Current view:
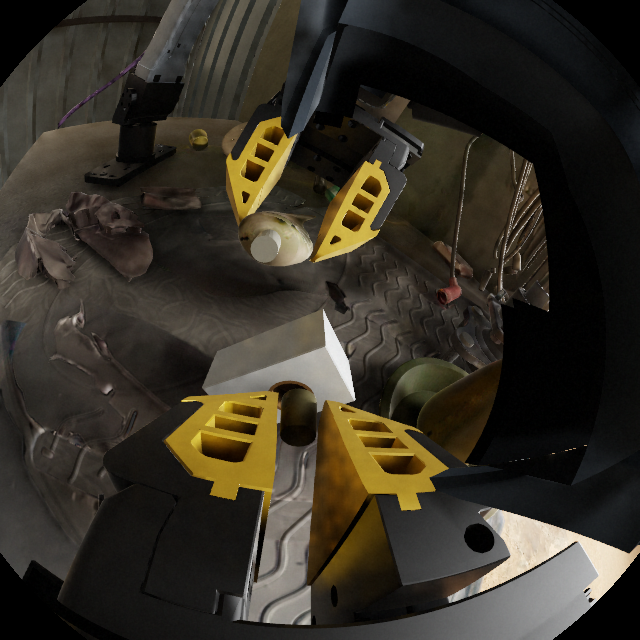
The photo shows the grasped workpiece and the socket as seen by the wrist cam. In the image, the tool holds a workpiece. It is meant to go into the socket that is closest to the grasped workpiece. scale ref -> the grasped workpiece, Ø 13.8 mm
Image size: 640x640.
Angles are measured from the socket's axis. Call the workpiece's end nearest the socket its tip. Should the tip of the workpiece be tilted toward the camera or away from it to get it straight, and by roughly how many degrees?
Toward the camera, 5.4°
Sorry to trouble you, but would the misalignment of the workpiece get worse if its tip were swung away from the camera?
Yes
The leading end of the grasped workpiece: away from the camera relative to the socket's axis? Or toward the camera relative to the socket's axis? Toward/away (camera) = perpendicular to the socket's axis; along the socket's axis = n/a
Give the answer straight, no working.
toward
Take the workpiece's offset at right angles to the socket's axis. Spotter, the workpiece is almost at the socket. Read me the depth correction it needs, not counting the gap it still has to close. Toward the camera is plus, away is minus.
-3.9 mm
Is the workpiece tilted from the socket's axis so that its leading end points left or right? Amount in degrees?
right, 0.2°
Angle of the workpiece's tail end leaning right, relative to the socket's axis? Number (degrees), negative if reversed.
-0.2
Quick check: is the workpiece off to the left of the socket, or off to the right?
It's off to the right.
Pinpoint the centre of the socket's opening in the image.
(290, 397)
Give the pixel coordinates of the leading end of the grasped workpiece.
(299, 401)
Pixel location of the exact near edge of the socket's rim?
(291, 383)
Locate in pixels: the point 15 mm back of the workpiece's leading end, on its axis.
(298, 430)
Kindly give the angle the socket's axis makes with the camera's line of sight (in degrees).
47.6°
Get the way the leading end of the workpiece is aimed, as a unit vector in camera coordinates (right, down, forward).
[-0.04, -0.44, 0.90]
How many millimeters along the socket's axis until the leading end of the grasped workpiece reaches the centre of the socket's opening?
5.4 mm
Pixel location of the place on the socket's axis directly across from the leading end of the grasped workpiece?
(290, 407)
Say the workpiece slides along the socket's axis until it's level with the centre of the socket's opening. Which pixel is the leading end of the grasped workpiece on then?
(299, 391)
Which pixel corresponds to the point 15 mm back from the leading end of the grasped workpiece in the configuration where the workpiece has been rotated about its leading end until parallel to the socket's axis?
(298, 432)
